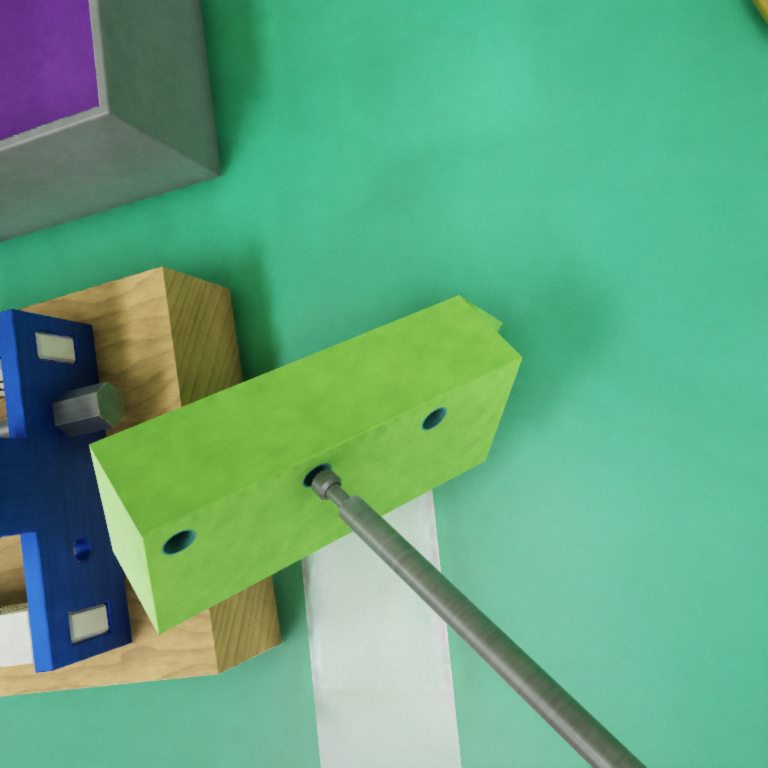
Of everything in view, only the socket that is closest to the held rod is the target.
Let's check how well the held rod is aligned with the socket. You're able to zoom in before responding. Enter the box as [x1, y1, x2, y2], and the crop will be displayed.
[230, 410, 430, 610]
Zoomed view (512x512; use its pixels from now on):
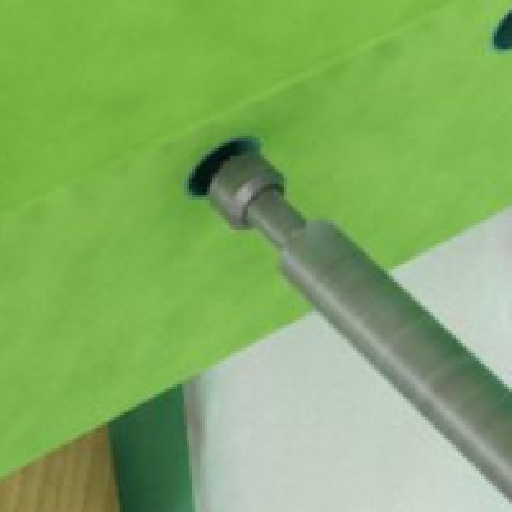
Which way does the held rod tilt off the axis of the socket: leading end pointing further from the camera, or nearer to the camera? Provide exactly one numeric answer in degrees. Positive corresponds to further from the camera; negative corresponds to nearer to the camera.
7
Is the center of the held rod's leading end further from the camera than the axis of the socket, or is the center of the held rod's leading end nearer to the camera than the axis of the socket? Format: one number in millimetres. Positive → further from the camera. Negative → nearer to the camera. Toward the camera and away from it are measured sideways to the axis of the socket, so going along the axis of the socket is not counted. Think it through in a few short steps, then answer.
Leading end at x=231, y=175, socket at x=223, y=167
Gap along the axis ≈ 2.0 mm
Pushed straight in, it lands at x=218, y=158
Its miss has a component of 9.8 px nearer to the camera
Scale that way ≈ 5.58 px/mm
Offset = 9.8 / 5.58 = 1.8 mm
So: -1.8
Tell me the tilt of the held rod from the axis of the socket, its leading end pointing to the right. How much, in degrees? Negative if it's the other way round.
-8
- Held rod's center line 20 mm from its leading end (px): x=385, y=324
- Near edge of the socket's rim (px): x=212, y=152
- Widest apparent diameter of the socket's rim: 79 px
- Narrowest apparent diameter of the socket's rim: 36 px
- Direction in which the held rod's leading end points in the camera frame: [-0.64, -0.51, 0.58]
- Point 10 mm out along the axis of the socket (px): x=288, y=254
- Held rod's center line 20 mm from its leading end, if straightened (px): x=368, y=358
